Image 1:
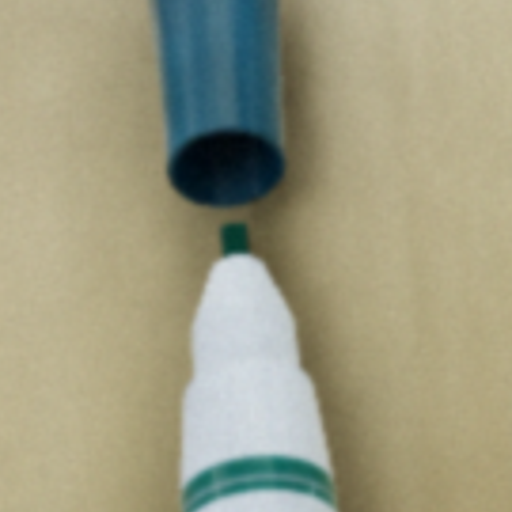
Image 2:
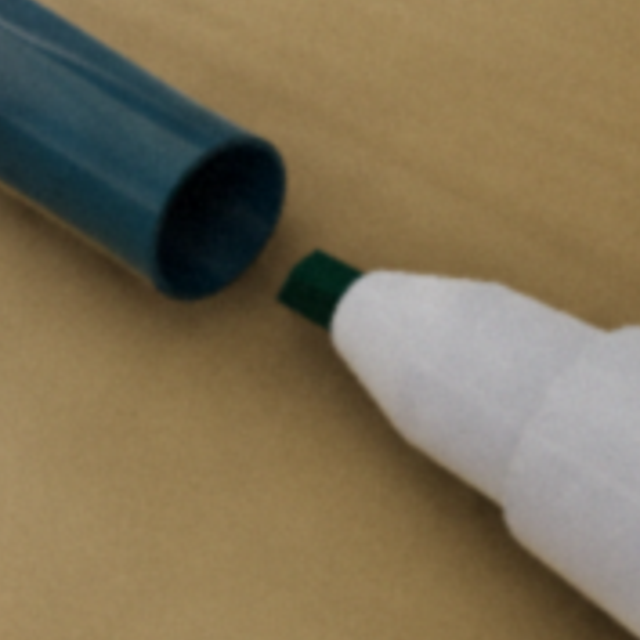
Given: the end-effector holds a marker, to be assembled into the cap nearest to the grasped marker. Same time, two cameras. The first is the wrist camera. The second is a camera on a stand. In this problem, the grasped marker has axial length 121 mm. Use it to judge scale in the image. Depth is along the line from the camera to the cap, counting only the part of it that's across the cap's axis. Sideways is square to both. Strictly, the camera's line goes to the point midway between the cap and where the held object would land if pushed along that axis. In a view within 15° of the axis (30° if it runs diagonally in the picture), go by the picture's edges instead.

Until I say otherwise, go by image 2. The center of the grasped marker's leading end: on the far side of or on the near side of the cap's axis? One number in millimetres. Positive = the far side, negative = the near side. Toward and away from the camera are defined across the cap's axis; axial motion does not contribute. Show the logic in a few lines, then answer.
Image 2: leading end at (284, 275), cap at (220, 220)
Image 1: leading end at (234, 224), cap at (226, 169)
Let g be the gap along the axis, d the offset away from image 2's camera, and s the offset downward in image 2
s ≈ 1.0 mm
In image 2 it looks 6.2 mm out along the axis: 0.81 g + 0.58 d = 6.2
In image 1 it looks 0.4 mm across the axis (right is positive): 0.61 d - 0.79 s = 0.4
Solving: g = 6.3 mm, d = 2.0 mm
Final answer: 2.0
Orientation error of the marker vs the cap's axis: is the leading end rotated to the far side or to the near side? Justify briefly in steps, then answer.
If it were straight, the marker would be seen about 58° from end-on
It's seen about 56° from end-on
Its back end leans 58 - 56 = 2° to the near side, so its leading end points to the far side
Final answer: far side
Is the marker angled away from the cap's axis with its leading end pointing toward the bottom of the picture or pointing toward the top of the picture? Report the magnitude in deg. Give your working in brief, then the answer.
Leading end at (284, 275)
20 mm back along its center line: (517, 409)
If it were straight, that would be at (515, 422)
The difference has a component of 12.7 px toward the top of the picture
At about 15.66 px/mm, that's 12.7 / 15.66 = 0.8 mm
Its back end leans asin(0.8 / 20) = 2° that way, so its leading end points toward the bottom of the picture
Final answer: 2° down
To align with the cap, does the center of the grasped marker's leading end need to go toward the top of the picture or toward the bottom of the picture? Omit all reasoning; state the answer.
up
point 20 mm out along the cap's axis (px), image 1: (237, 315)
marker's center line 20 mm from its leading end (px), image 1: (246, 366)
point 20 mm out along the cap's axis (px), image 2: (432, 353)
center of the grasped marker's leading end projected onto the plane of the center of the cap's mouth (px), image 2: (225, 238)
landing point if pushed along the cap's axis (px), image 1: (230, 180)
